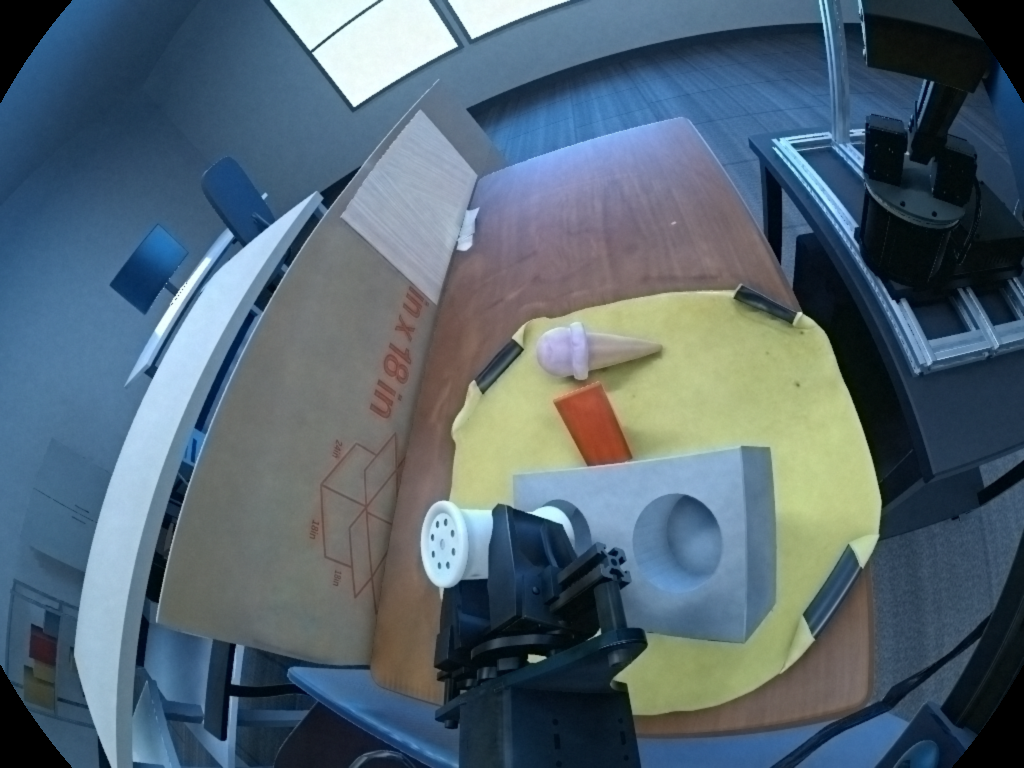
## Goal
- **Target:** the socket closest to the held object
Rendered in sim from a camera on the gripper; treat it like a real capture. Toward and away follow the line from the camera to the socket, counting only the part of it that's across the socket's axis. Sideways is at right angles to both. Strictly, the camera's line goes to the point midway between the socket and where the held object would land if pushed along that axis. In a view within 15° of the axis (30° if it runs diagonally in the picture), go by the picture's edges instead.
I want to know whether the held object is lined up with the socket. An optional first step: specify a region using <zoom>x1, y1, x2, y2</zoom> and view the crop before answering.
<zoom>360, 450, 630, 720</zoom>
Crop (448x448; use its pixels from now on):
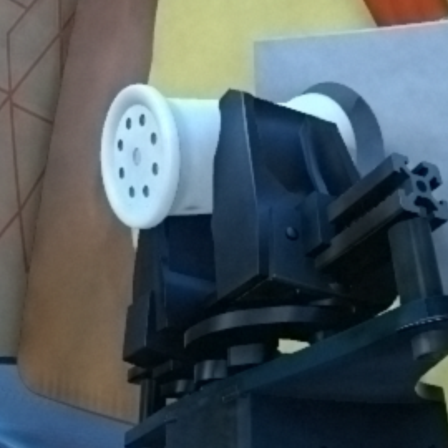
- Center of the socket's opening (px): [330, 149]
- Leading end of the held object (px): [313, 153]
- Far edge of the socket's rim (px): [284, 157]
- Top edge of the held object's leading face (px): [307, 94]
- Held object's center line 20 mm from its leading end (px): [247, 155]
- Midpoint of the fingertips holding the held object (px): [243, 138]
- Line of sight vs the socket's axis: 44.0 deg
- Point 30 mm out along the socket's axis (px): [234, 164]
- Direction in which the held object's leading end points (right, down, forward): [0.79, 0.21, 0.57]
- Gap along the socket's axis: 2.4 mm
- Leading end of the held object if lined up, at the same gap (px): [323, 150]
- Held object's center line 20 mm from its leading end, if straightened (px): [250, 163]

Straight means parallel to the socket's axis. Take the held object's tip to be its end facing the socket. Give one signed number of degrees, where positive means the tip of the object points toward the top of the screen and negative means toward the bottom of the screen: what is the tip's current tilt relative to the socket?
-5.1

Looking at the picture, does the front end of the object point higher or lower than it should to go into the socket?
lower

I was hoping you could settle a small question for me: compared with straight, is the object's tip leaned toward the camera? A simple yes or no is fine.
Yes

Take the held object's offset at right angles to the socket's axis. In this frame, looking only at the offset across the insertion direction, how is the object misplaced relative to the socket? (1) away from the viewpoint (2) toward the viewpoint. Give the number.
1

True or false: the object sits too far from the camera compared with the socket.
True
